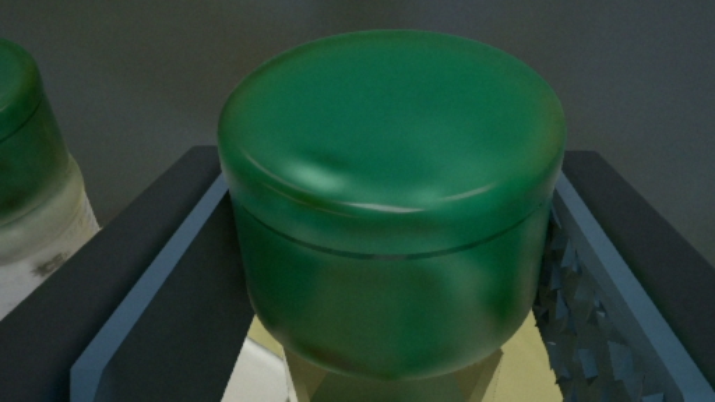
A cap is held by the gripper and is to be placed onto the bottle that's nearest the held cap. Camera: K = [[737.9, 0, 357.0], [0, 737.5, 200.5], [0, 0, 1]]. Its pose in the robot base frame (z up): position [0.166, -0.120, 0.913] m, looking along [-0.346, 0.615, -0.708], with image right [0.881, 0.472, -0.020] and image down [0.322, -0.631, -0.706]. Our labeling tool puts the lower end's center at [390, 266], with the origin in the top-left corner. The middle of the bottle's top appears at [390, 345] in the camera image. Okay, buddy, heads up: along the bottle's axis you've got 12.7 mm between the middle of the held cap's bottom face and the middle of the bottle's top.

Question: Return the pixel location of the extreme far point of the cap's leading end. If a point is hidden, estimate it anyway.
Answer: [392, 179]
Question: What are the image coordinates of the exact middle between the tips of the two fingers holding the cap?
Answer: [390, 220]
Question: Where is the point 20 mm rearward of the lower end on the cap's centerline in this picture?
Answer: [389, 126]
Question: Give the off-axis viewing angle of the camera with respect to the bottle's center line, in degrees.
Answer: 34 degrees
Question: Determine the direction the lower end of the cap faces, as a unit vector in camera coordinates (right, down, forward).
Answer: [0.03, 0.78, 0.63]
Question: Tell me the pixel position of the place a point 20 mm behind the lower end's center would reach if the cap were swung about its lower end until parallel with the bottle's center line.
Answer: [392, 139]
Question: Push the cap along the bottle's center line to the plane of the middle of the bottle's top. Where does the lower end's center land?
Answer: [389, 328]
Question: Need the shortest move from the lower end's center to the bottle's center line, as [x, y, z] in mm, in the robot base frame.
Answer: [1.2, -2.3, 0.0]
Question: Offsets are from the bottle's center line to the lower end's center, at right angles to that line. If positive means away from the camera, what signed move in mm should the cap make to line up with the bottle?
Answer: -3 mm
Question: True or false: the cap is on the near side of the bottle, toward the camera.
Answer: False
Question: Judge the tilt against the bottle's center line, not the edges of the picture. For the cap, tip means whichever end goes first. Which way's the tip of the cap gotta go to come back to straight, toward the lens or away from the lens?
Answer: Away
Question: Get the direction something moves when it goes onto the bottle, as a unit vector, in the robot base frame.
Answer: [0.00, 0.00, -1.00]
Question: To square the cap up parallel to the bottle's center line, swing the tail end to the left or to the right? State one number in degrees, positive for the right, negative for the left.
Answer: 1
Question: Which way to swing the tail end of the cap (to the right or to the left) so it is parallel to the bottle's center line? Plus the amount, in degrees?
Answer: Right, 1 degree
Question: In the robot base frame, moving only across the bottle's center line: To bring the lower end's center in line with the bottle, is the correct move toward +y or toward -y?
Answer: -y
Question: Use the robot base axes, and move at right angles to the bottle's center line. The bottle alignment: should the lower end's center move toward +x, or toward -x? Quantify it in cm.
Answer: +x, 0.1 cm
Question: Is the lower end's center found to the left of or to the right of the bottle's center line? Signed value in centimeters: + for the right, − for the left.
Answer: 0.0
